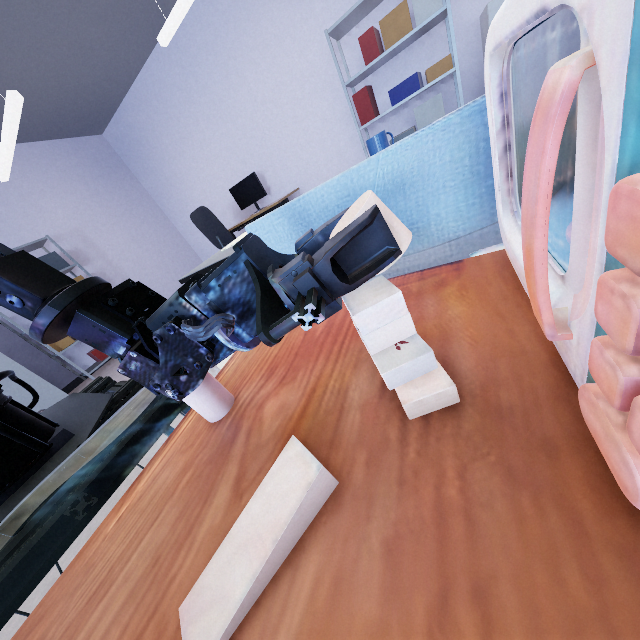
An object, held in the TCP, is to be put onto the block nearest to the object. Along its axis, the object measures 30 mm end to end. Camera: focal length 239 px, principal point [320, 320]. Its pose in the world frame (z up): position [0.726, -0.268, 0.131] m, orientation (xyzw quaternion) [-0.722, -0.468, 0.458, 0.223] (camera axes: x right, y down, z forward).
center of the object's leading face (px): [388, 253]
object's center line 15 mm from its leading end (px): [369, 235]
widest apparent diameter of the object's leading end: 59 px
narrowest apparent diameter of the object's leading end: 20 px
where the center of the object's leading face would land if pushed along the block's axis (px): [398, 280]
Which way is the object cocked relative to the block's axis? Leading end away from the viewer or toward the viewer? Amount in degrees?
1 degree toward
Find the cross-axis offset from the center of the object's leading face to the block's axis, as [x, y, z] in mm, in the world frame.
[-4.1, -18.2, 0.0]
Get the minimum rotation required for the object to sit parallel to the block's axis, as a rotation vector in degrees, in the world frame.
[-23, 5, 0]
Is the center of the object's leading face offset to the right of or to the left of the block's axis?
right
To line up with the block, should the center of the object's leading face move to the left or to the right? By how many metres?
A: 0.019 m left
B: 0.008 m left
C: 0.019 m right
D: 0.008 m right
A
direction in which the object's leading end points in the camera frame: [0.77, 0.56, 0.32]
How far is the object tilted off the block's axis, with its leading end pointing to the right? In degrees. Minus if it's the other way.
23
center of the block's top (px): [367, 293]
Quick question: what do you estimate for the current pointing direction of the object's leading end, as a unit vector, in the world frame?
[0.09, 0.38, -0.92]
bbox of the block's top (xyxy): [340, 273, 401, 316]
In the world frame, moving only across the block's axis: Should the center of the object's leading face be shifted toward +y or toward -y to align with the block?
-y
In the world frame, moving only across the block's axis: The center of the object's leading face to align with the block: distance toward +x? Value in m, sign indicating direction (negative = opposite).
-0.004
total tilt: 23 degrees
